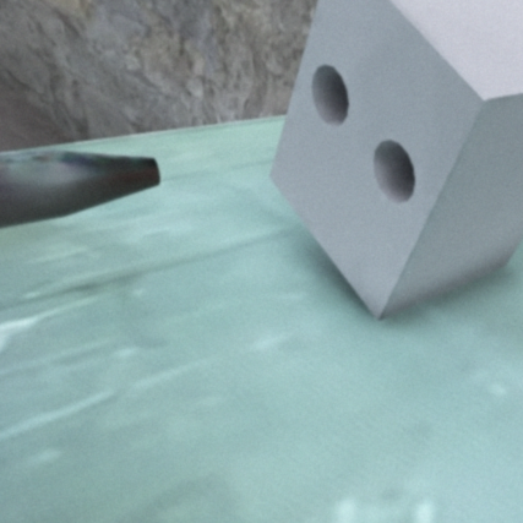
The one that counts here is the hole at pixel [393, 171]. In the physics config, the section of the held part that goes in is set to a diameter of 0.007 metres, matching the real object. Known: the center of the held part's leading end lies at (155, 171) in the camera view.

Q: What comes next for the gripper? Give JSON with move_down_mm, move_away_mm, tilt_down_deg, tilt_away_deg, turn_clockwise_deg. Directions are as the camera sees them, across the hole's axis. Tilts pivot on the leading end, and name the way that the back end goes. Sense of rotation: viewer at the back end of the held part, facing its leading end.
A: {"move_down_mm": 5.9, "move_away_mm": 6.2, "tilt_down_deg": 5, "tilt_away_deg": -5, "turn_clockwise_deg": 0}
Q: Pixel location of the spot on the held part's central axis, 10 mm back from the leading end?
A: (31, 186)
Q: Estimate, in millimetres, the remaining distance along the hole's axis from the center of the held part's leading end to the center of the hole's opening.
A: 32.2 mm
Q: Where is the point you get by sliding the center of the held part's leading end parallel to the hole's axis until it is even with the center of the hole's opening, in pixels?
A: (410, 124)
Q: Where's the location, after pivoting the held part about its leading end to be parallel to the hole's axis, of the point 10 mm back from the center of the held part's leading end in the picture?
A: (36, 193)
